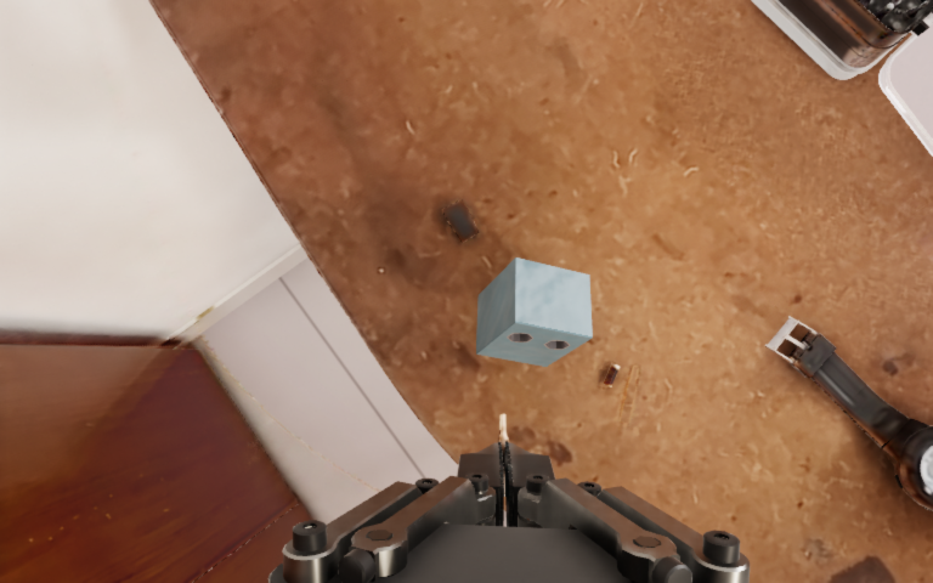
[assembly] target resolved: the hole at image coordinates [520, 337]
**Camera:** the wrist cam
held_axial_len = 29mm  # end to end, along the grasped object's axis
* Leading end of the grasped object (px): (503, 414)
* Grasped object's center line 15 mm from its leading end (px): (503, 455)
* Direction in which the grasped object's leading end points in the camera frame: [0.03, -0.91, 0.42]
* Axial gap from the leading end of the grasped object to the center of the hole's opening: 30.0 mm
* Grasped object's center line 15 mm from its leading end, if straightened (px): (502, 455)
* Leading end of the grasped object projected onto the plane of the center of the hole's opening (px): (504, 339)
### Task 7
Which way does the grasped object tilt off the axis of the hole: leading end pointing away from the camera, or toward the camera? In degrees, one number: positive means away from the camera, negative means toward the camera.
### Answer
-2
